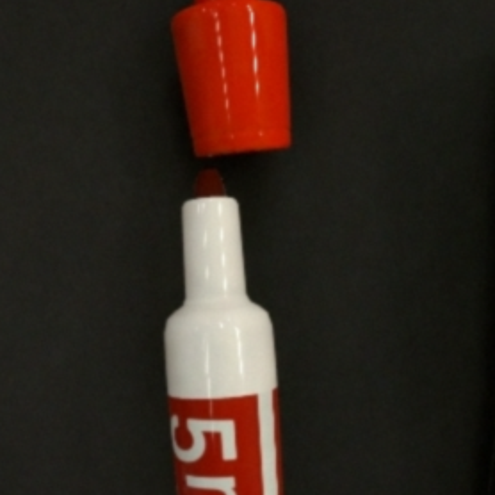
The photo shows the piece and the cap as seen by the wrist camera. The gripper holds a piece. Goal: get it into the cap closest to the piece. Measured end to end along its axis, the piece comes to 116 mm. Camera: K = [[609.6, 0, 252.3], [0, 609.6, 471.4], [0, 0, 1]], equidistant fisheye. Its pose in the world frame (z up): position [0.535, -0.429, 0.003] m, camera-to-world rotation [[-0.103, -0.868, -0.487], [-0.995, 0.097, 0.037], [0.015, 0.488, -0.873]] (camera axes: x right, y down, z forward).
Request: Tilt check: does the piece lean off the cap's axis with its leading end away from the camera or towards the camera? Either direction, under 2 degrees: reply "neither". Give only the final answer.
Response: away
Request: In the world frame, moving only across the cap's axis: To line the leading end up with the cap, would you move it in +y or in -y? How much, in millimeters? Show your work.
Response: Move right ≈ 5.9 mm, along [0.00, -1.00, -0.03]
Move away from the camera ≈ 4.6 mm, along [0.00, 0.03, -1.00]
y: 5.9 × -1.0 + 4.6 × 0.03 = -5.8 mm
=> 5.8 mm -y
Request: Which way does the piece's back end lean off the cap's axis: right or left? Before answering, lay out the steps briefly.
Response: Leading end at (207, 170)
30 mm back along its center line: (220, 357)
If it were straight, that would be at (229, 348)
The difference has a component of 8.7 px left
At about 6.14 px/mm, that's 8.7 / 6.14 = 1.4 mm
Its back end leans asin(1.4 / 30) = 3° that way, so its leading end points right
=> left
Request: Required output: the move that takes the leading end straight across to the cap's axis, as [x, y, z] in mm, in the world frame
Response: [0.0, -5.8, -4.8]
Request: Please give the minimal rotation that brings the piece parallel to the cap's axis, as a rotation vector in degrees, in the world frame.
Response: [0, -12, 2]
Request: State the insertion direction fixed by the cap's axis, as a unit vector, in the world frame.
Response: [1.00, 0.00, 0.00]
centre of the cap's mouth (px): (243, 152)
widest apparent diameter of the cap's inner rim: 84 px
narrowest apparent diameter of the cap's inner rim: 2 px
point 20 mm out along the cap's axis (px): (255, 268)
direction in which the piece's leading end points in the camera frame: [-0.06, -0.96, -0.29]
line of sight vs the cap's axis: 89 degrees
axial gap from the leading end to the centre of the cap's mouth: 2.4 mm
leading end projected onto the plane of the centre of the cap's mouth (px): (206, 155)
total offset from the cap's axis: 7.5 mm
